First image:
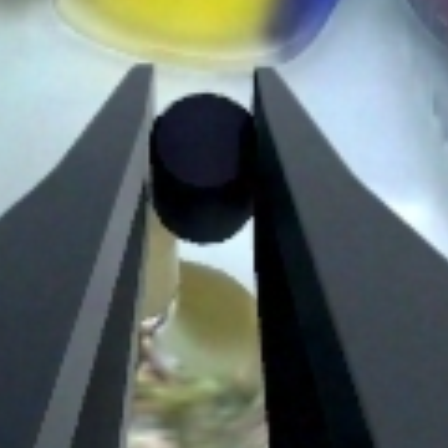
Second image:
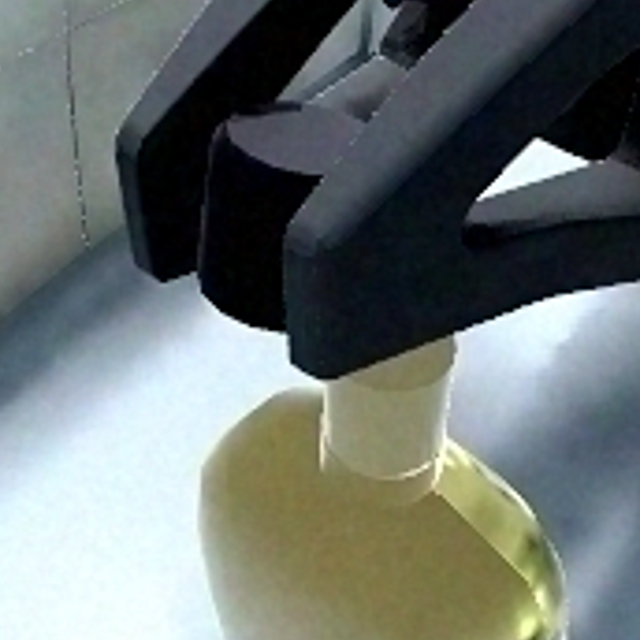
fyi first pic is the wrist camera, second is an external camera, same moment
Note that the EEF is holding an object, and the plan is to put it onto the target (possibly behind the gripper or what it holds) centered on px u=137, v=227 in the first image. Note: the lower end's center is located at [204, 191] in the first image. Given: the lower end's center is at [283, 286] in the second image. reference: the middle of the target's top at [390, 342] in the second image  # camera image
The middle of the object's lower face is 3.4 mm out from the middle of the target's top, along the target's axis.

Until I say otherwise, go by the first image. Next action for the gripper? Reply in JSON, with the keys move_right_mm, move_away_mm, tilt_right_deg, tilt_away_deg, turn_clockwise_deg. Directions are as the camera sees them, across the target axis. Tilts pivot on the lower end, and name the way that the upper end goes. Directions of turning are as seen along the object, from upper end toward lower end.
{"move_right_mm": -9.4, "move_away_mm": -3.0, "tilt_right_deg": 1, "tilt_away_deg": 11, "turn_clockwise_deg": 0}
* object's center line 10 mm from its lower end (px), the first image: [205, 153]
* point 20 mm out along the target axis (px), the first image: [134, 125]
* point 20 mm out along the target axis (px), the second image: [412, 146]
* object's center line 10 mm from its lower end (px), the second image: [299, 181]
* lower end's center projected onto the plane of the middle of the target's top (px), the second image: [283, 315]
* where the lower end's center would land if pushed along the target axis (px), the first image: [203, 207]
